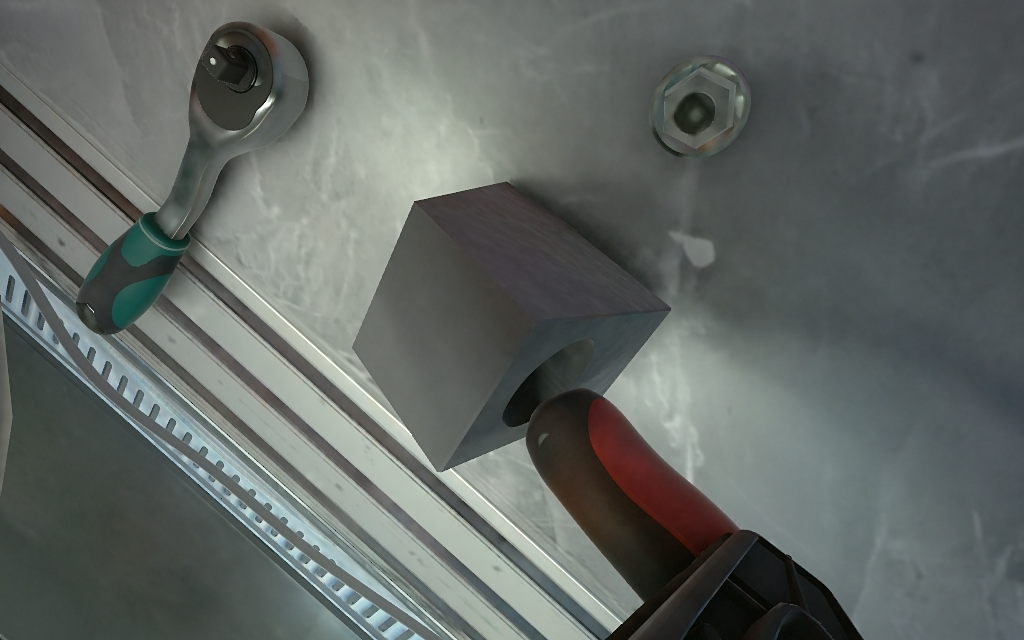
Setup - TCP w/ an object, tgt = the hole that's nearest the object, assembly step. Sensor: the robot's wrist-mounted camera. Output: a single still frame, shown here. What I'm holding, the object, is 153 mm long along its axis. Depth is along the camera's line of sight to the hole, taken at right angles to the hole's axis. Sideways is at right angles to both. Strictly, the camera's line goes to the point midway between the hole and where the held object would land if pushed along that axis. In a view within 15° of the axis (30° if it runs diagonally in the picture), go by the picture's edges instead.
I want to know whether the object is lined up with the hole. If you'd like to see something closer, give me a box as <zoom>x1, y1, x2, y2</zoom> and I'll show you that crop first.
<zoom>410, 280, 730, 600</zoom>
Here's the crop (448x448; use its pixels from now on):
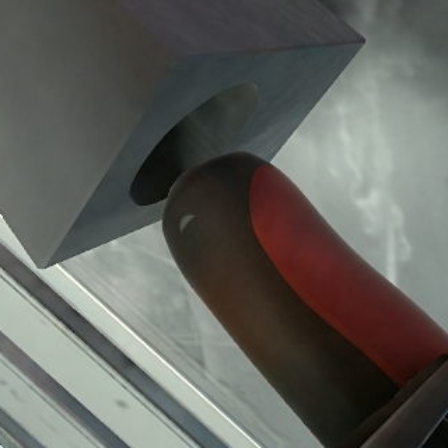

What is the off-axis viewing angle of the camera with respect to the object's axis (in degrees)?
75 degrees

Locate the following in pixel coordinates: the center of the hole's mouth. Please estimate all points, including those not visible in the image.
(196, 146)

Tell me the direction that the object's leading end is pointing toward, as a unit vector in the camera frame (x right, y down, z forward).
[-0.63, -0.65, 0.43]

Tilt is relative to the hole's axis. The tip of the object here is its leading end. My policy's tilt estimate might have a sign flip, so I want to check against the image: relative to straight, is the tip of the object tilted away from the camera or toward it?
The tip is tilted toward the camera.

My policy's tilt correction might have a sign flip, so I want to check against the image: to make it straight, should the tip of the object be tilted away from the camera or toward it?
The tip should be tilted away from the camera.

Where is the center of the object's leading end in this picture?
(190, 176)

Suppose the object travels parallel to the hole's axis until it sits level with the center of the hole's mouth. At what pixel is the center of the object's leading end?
(178, 163)

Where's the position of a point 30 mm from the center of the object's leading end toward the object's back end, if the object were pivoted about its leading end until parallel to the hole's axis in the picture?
(349, 352)

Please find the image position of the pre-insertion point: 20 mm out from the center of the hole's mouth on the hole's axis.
(295, 252)
